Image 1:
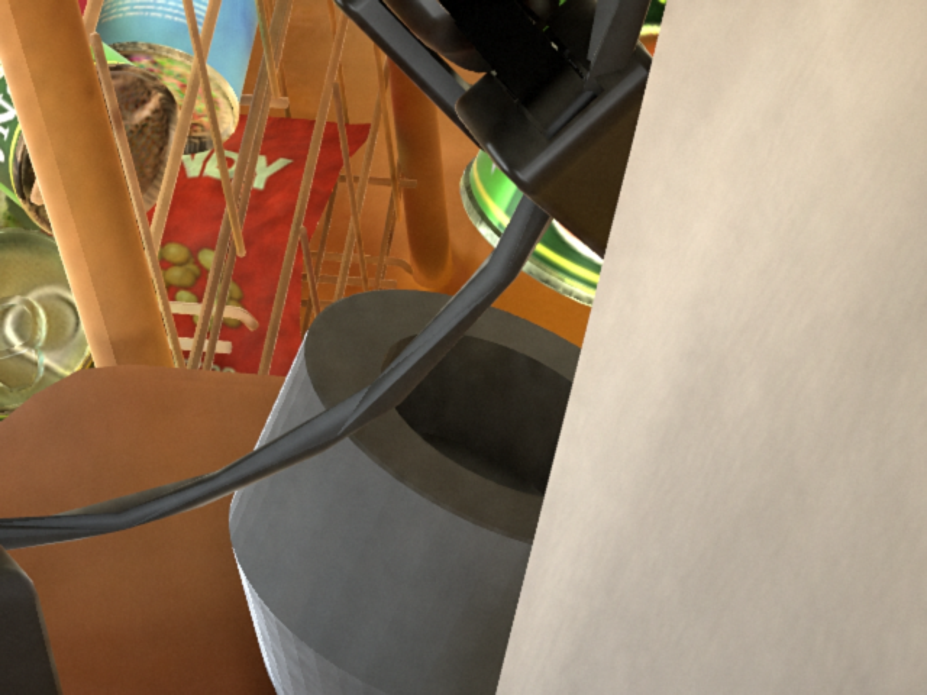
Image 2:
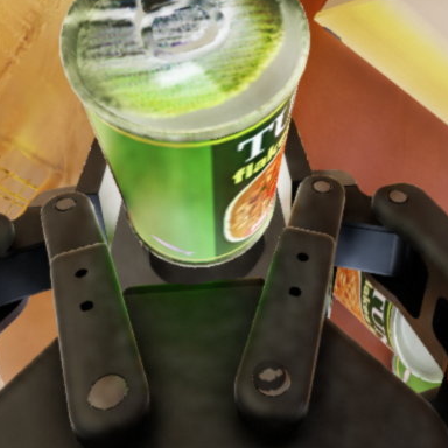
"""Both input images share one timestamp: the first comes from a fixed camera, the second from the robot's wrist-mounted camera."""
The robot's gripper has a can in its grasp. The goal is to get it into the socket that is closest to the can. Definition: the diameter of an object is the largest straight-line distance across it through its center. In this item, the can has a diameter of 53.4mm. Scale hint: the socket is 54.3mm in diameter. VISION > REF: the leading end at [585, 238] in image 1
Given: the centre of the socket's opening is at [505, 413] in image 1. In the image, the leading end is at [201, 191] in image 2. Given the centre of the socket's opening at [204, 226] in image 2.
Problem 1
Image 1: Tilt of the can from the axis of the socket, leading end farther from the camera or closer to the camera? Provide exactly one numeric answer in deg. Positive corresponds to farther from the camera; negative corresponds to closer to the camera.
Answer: 1

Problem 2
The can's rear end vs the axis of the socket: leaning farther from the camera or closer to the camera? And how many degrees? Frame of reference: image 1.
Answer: closer, 1 deg

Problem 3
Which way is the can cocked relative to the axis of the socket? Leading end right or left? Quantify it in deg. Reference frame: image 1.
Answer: left, 1 deg

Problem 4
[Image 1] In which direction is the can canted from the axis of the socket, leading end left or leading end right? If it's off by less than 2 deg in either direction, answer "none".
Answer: none

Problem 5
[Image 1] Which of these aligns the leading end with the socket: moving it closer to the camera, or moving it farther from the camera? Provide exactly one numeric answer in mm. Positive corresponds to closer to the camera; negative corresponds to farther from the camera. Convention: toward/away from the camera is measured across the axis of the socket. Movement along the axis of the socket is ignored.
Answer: -2.3

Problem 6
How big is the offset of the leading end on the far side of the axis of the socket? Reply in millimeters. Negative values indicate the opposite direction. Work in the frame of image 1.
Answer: -2.3

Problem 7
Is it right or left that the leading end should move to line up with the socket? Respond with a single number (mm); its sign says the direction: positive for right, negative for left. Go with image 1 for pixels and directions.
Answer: 1.4

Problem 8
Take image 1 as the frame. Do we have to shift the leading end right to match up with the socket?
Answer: yes
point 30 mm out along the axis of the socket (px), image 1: [565, 294]
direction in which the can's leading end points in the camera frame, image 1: [-0.39, 0.78, 0.48]
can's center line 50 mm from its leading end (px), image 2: [194, 118]
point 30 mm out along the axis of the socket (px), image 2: [200, 199]
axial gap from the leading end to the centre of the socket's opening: 43.7 mm
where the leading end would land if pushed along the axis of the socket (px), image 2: [206, 232]
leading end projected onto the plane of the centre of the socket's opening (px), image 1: [496, 415]

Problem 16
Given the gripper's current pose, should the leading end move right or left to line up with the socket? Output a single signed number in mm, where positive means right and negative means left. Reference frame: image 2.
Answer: -0.4
